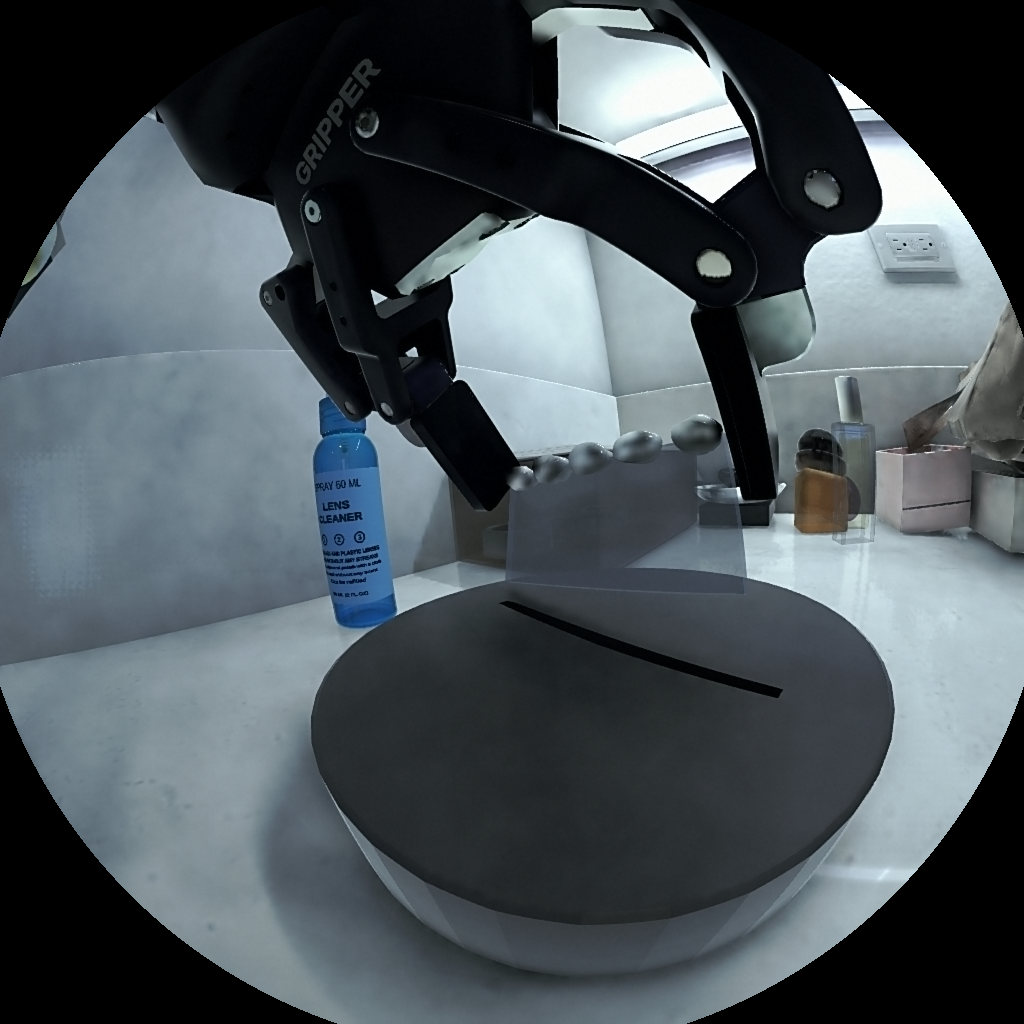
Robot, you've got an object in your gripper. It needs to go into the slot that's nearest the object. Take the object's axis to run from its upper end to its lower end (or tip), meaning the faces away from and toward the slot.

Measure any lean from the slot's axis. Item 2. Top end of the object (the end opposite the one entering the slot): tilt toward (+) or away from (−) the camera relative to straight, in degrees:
-10.5°
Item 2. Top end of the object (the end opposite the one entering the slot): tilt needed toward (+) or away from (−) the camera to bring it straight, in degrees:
10.5°
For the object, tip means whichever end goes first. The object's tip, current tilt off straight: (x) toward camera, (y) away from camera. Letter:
x
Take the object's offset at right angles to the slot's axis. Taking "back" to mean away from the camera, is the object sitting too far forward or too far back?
too far back
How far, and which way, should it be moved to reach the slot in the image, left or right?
1.6 mm right
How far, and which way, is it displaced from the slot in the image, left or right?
1.6 mm left
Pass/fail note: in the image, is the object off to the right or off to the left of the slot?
Off to the left
